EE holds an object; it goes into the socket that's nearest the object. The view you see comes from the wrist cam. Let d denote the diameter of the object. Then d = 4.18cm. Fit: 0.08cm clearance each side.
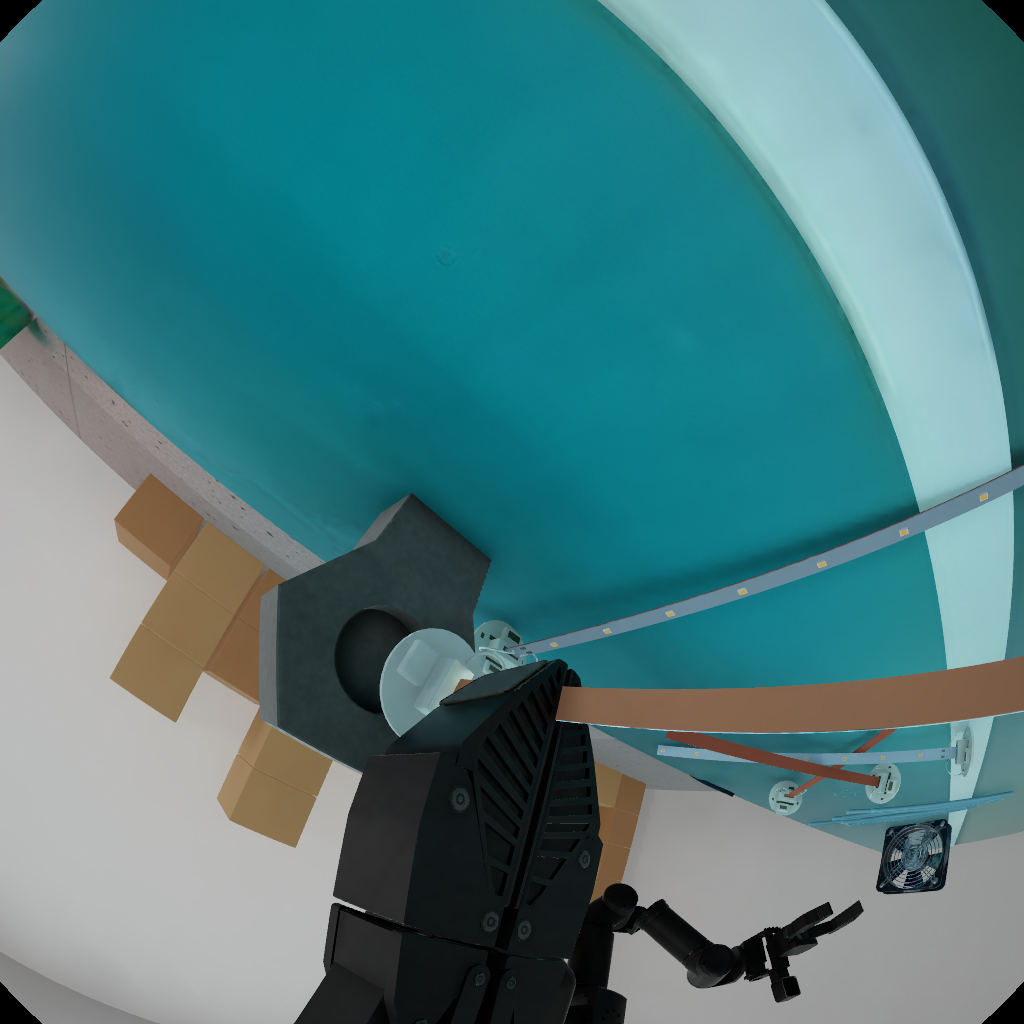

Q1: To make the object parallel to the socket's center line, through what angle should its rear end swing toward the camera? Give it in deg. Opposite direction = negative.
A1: 2

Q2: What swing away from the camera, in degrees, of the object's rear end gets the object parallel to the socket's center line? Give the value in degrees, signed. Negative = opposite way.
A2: -2

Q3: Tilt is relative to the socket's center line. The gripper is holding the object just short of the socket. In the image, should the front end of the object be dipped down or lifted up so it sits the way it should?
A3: down

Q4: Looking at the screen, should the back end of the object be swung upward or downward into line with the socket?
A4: upward

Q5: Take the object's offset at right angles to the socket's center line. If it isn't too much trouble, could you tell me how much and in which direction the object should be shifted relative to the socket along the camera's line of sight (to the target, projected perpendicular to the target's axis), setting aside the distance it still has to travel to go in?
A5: 3.0 mm toward the camera

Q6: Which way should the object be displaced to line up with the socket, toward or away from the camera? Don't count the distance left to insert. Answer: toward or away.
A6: toward
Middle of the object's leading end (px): [432, 688]
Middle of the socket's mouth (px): [386, 659]
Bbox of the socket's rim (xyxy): [334, 605, 433, 714]
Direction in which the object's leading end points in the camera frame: [-0.69, 0.21, 0.69]
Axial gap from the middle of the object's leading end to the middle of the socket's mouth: 27.9 mm
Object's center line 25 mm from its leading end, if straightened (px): [476, 688]
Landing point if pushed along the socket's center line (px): [395, 688]
